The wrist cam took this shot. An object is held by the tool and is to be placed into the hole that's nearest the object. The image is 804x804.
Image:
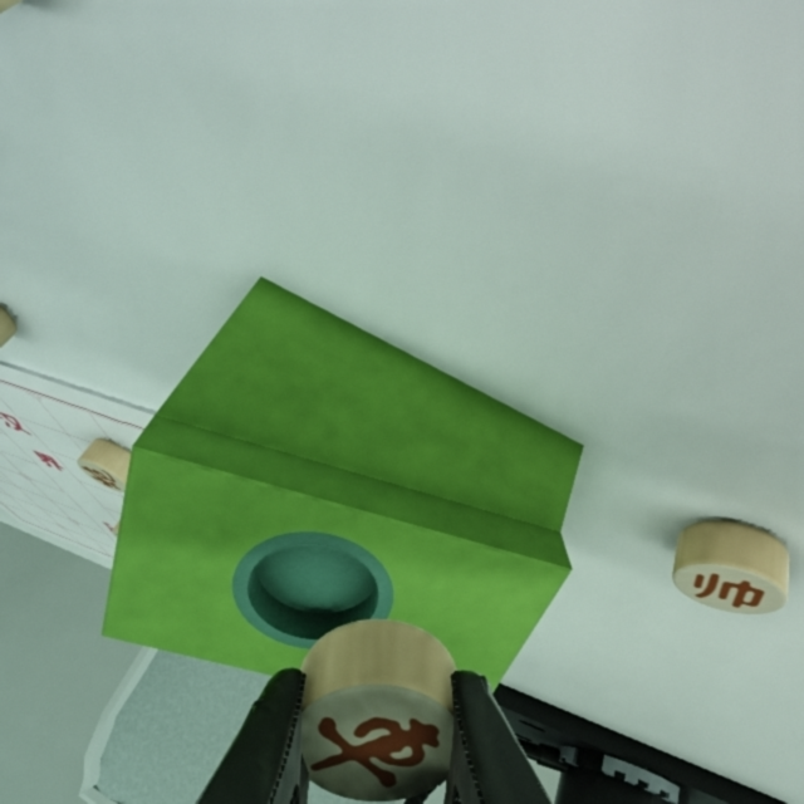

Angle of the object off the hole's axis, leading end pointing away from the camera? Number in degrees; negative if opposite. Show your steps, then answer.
Leading end at (379, 675)
10 mm back along its center line: (377, 732)
If it were straight, that would be at (376, 735)
The difference has a component of 3.1 px towards the camera
At about 4.33 px/mm, that's 3.1 / 4.33 = 0.7 mm
Its back end leans asin(0.7 / 10) = 4° that way, so its leading end points away from the camera
So: 4
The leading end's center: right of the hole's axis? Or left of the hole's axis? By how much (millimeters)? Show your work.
Leading end at (379, 675), hole at (313, 594)
Gap along the axis ≈ 28.7 mm
Pushed straight in, it lands at (385, 550)
Its miss has a component of 66.5 px right
Scale that way ≈ 4.91 px/mm
Offset = 66.5 / 4.91 = 13.5 mm
So: Right, 13.5 mm
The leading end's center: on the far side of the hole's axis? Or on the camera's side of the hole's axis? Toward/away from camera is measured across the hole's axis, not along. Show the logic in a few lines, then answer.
Leading end at (379, 675), hole at (313, 594)
Gap along the axis ≈ 28.7 mm
Pushed straight in, it lands at (385, 550)
Its miss has a component of 51.0 px towards the camera
Scale that way ≈ 3.65 px/mm
Offset = 51.0 / 3.65 = 14.0 mm
So: Camera's side
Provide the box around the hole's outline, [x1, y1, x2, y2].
[247, 544, 378, 639]
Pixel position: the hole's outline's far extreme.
(309, 639)
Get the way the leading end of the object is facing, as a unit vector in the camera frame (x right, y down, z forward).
[0.00, -0.42, 0.91]
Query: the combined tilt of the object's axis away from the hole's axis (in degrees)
4 deg
